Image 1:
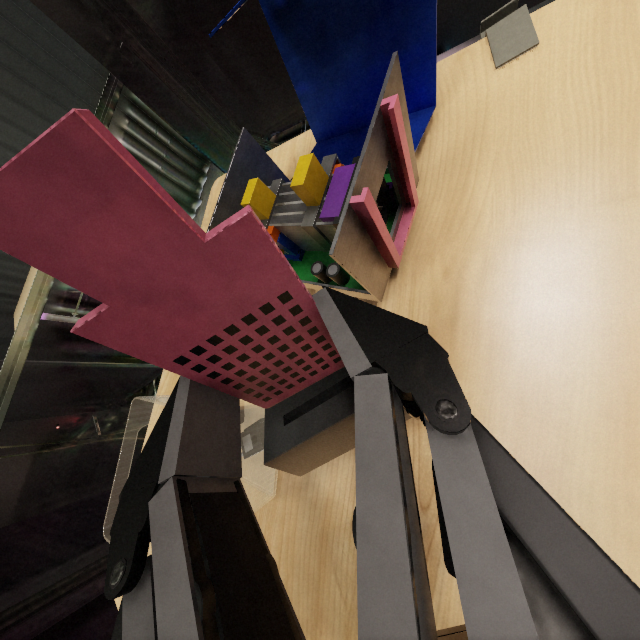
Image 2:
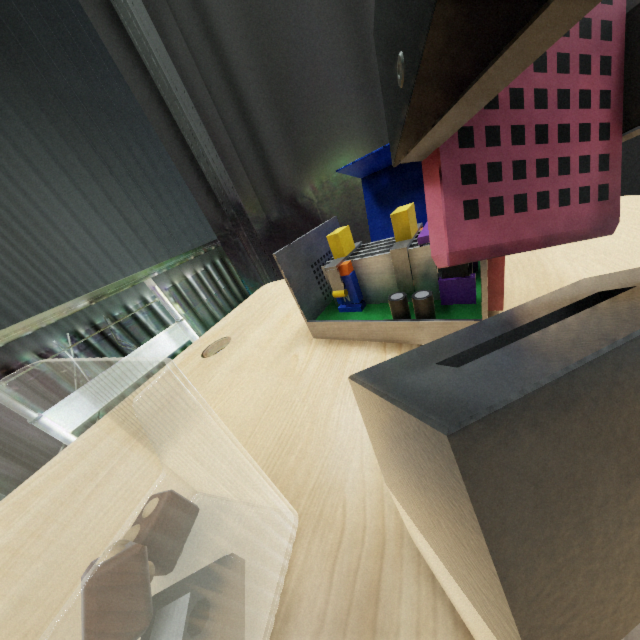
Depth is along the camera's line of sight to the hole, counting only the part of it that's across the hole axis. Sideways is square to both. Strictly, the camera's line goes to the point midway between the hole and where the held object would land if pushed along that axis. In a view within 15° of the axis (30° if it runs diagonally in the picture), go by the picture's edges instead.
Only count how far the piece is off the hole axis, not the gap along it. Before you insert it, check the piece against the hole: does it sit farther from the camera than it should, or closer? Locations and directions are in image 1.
Closer
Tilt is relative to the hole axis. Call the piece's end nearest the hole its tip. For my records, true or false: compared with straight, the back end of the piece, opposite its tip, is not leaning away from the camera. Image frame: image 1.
True
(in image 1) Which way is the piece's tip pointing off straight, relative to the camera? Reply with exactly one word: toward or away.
away
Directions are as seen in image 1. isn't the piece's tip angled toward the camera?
no
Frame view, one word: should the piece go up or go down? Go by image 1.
down
